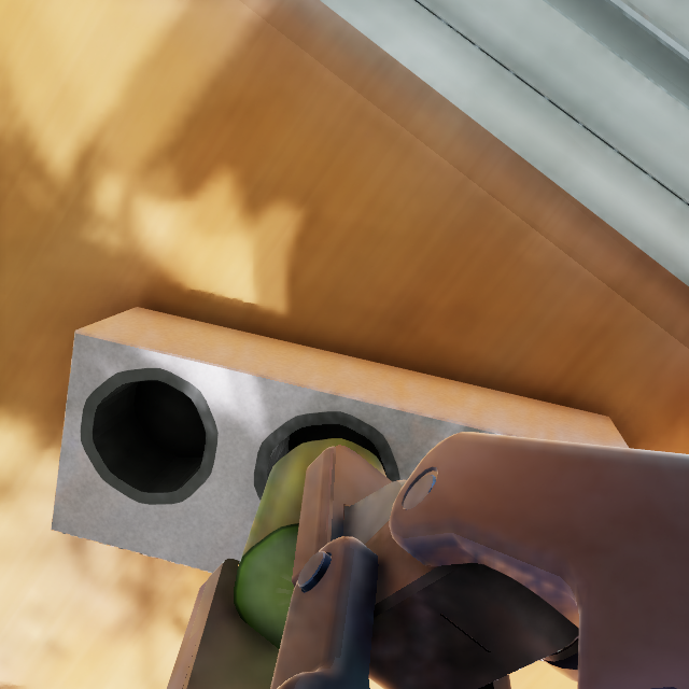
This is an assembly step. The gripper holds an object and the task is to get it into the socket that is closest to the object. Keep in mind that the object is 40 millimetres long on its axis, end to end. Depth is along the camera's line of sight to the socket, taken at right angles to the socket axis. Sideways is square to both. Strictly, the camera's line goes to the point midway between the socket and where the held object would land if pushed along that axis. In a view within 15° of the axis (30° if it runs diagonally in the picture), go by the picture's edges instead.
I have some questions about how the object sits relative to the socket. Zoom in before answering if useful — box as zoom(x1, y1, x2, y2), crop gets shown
zoom(200, 360, 490, 650)
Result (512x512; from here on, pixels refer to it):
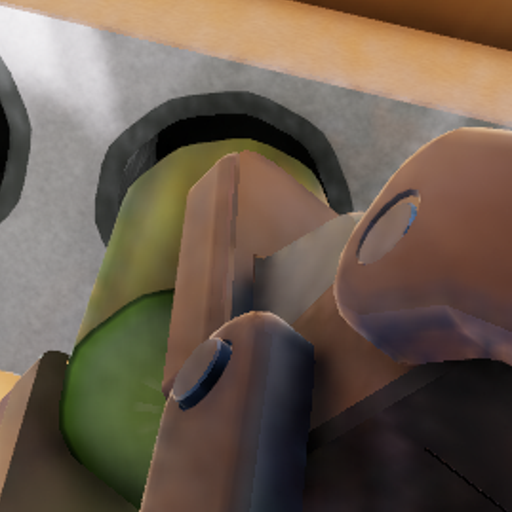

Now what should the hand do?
Tilt the object's rear end 6° left, pivoting on its leading end. Shift the object 2 mm left and 1 mm farther from the camera. Then push it straight in.

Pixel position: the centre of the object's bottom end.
(227,242)

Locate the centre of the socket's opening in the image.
(224,214)

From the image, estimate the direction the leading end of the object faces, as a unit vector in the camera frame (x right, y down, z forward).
[0.03, -0.22, 0.98]

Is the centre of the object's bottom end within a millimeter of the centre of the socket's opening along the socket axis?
No

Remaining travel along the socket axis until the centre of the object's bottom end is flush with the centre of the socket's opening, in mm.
9 mm

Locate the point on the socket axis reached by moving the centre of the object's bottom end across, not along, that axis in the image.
(212,241)

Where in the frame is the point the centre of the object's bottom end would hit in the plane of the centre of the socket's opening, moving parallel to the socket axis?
(238,215)
